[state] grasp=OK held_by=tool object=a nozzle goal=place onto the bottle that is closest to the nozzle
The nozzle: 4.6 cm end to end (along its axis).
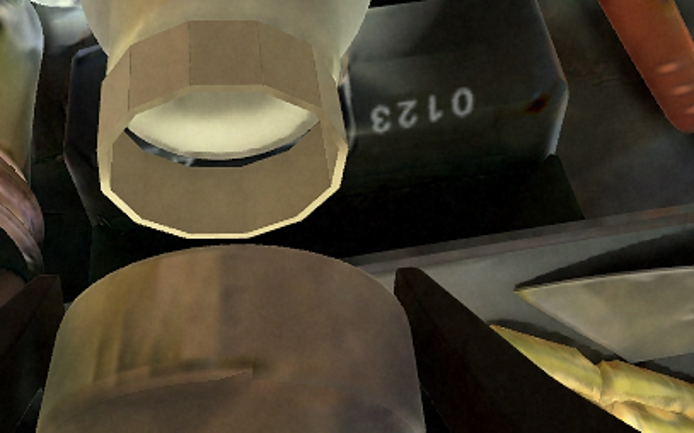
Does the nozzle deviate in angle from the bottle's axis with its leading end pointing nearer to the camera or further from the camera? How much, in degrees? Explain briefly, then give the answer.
If it were straight, the nozzle would be seen about 63° from end-on
It's seen about 58° from end-on
Its tail end leans 63 - 58 = 5° nearer to the camera, so its leading end points further from the camera
So: 5 degrees further
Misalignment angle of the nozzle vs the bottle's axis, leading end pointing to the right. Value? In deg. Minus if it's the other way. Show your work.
Leading end at (232, 339)
10 mm back along its center line: (234, 413)
If it were straight, that would be at (236, 416)
The difference has a component of 1.7 px to the left
At about 8.42 px/mm, that's 1.7 / 8.42 = 0.2 mm
Its tail end leans asin(0.2 / 10) = 1° that way, so its leading end points to the right
So: 1
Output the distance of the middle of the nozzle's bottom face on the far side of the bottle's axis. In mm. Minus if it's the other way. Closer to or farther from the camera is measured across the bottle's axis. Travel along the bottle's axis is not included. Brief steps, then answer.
Leading end at (232, 339), bottle at (222, 169)
Gap along the axis ≈ 30.3 mm
Pushed straight on, it lands at (221, 153)
Its miss has a component of 15.9 px nearer to the camera
Scale that way ≈ 4.07 px/mm
Offset = 15.9 / 4.07 = 3.9 mm
So: -3.9
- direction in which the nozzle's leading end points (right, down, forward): [-0.02, -0.66, 0.75]
